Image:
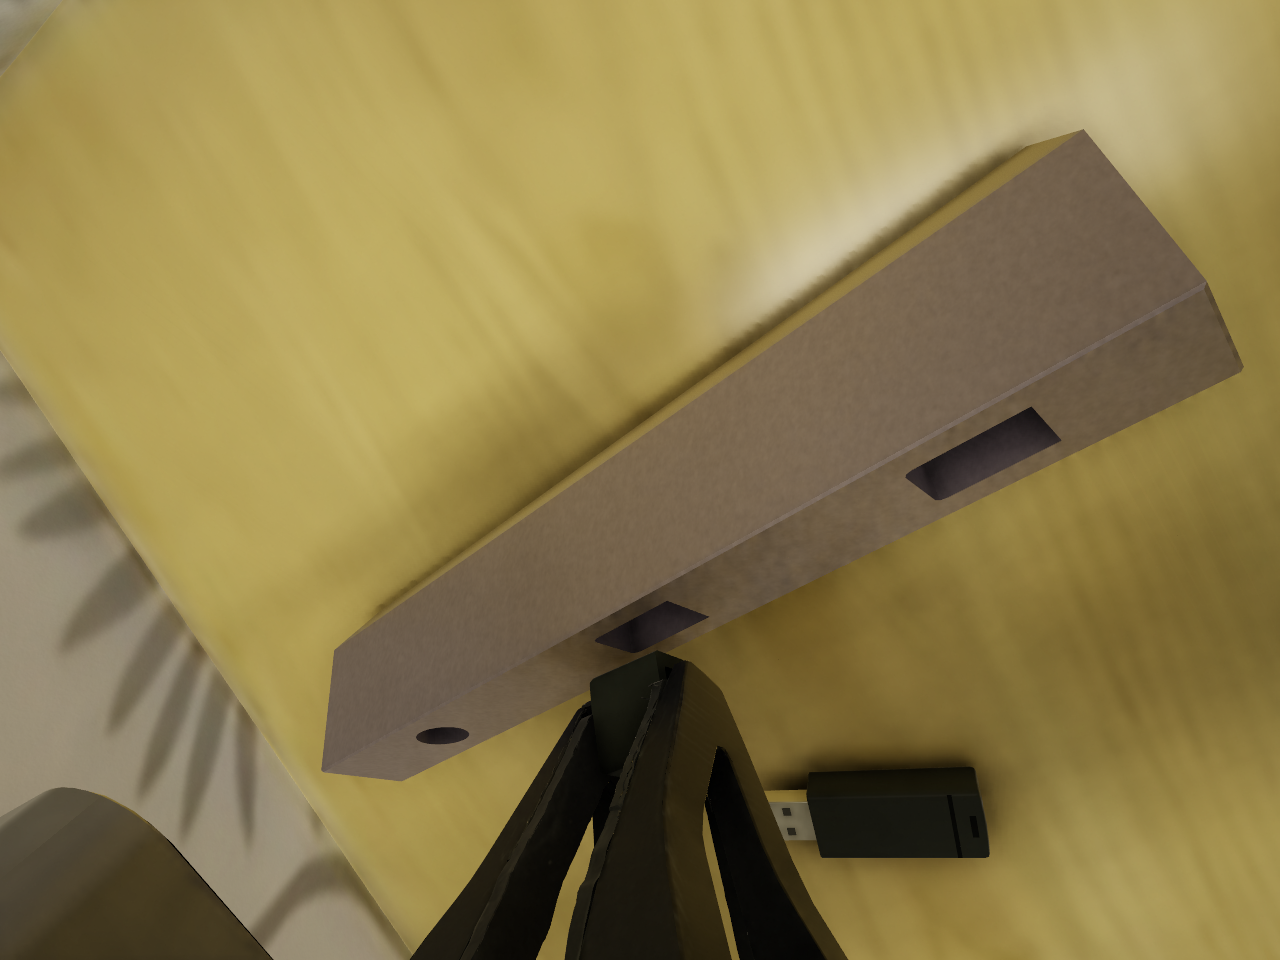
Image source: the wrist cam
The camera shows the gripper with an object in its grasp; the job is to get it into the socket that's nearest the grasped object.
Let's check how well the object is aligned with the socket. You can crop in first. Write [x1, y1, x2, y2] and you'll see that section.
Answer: [520, 540, 750, 770]
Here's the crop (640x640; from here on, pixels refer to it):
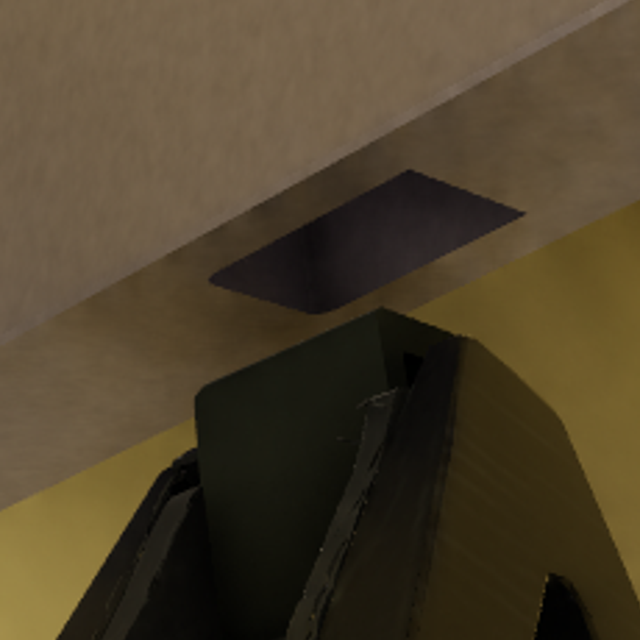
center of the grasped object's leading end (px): (321, 361)
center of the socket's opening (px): (362, 247)
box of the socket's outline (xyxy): [199, 169, 527, 317]
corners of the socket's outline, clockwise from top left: (199, 280), (409, 169), (527, 213), (320, 317)
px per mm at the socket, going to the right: 15.6
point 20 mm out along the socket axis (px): (406, 560)
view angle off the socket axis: 66°
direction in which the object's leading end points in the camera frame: [-0.15, -0.81, 0.56]
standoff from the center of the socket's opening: 3.3 mm
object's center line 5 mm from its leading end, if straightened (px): (330, 434)
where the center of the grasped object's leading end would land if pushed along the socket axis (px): (315, 315)
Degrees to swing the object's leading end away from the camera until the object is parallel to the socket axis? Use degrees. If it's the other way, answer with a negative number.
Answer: 1
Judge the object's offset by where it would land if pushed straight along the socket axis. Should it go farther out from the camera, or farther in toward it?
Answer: Farther in toward the camera, 9.8 mm.
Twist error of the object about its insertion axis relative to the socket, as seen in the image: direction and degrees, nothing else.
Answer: clockwise 5°
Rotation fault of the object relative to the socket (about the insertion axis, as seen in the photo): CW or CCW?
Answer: CW
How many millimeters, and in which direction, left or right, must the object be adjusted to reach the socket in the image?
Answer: 3.6 mm, right
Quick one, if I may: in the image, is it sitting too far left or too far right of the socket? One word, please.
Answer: left
